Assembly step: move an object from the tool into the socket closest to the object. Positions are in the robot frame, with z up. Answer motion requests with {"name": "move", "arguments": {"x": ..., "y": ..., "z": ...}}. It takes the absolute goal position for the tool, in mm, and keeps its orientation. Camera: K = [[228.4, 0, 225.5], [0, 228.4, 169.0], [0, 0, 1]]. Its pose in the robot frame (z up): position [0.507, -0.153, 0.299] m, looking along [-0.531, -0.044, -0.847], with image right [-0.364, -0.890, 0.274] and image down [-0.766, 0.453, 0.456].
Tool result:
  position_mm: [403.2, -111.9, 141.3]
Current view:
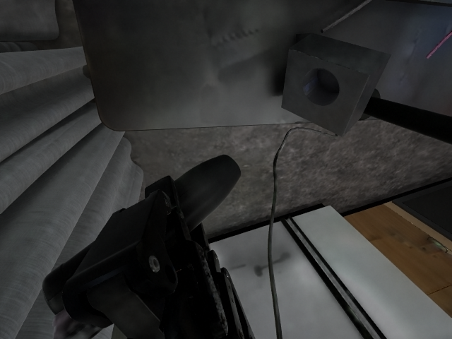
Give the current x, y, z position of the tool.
[403.2, -111.9, 141.3]
